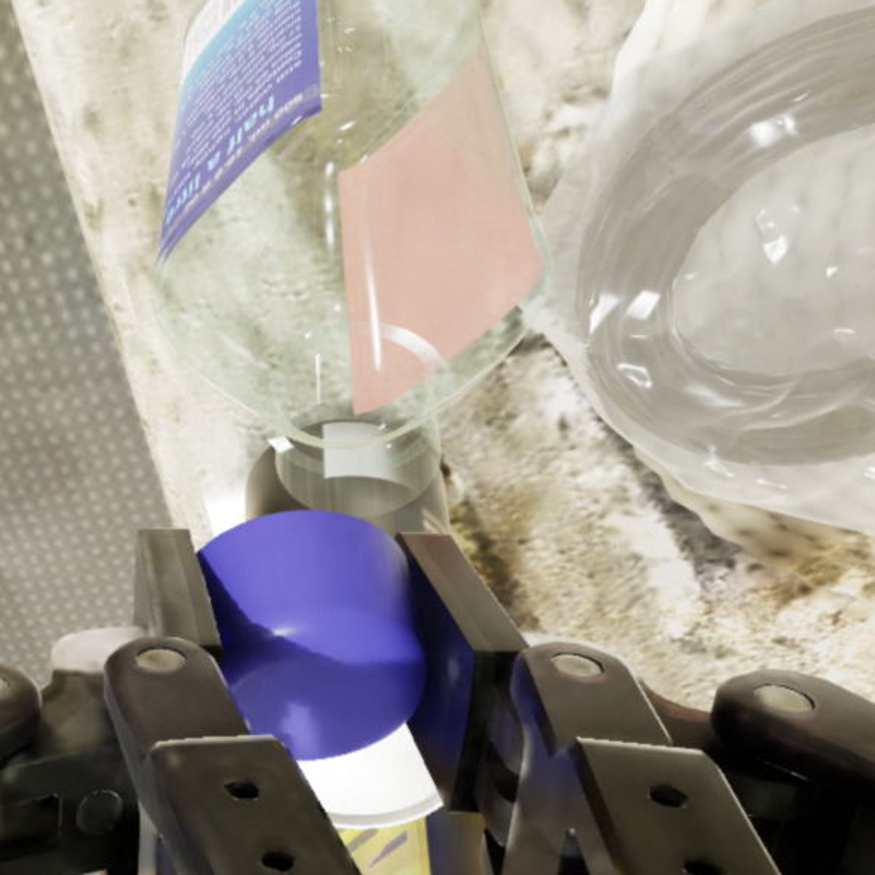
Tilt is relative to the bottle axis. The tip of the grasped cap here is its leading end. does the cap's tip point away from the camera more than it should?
no
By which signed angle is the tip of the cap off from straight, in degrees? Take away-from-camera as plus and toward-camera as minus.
-3°
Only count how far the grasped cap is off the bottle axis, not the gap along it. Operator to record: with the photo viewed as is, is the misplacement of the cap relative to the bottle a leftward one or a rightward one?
Leftward
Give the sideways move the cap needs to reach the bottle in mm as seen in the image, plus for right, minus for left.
+10.1 mm
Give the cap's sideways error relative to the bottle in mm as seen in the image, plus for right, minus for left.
-10.1 mm
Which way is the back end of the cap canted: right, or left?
It's canted right.
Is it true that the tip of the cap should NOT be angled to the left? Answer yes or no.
yes
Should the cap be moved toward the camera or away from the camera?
away from the camera
